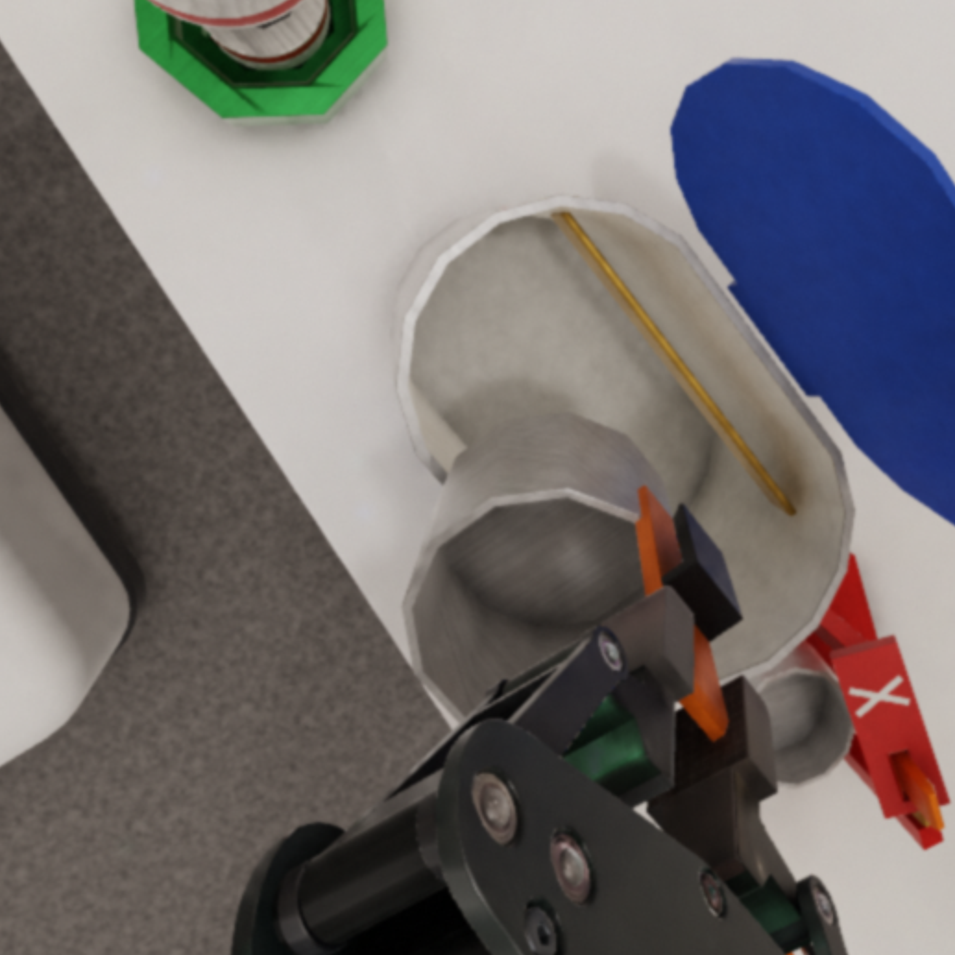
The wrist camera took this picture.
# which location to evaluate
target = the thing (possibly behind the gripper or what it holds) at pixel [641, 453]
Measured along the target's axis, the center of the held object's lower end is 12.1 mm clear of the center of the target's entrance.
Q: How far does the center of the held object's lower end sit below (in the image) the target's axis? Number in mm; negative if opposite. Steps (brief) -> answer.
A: Leading end at x=552, y=523, target at x=641, y=453
Gap along the axis ≈ 12.1 mm
Pushed straight in, it lands at x=544, y=510
Its miss has a component of 50.1 px toward the bottom of the picture
Scale that way ≈ 3.68 px/mm
Offset = 50.1 / 3.68 = 13.6 mm
Answer: 13.6

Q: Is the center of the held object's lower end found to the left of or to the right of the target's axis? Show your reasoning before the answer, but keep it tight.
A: Leading end at x=552, y=523, target at x=641, y=453
Gap along the axis ≈ 12.1 mm
Pushed straight in, it lands at x=544, y=510
Its miss has a component of 96.5 px to the left
Scale that way ≈ 3.67 px/mm
Offset = 96.5 / 3.67 = 26.3 mm
Answer: left

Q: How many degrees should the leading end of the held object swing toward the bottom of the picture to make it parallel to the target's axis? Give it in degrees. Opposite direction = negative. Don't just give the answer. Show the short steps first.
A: Leading end at x=552, y=523
50 mm back along its center line: x=548, y=633
If it were straight, that would be at x=596, y=596
The difference has a component of 35.1 px toward the bottom of the picture
At about 4.82 px/mm, that's 35.1 / 4.82 = 7.3 mm
Its rear end leans asin(7.3 / 50) = 8° that way, so its leading end points toward the top of the picture
Answer: 8

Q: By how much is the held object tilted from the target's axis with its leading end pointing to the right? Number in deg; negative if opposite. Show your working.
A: Leading end at x=552, y=523
50 mm back along its center line: x=548, y=633
If it were straight, that would be at x=596, y=596
The difference has a component of 47.3 px to the left
At about 4.89 px/mm, that's 47.3 / 4.89 = 9.7 mm
Its rear end leans asin(9.7 / 50) = 11° that way, so its leading end points to the right
Answer: 11
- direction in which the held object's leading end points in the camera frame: [-0.06, -0.22, 0.97]
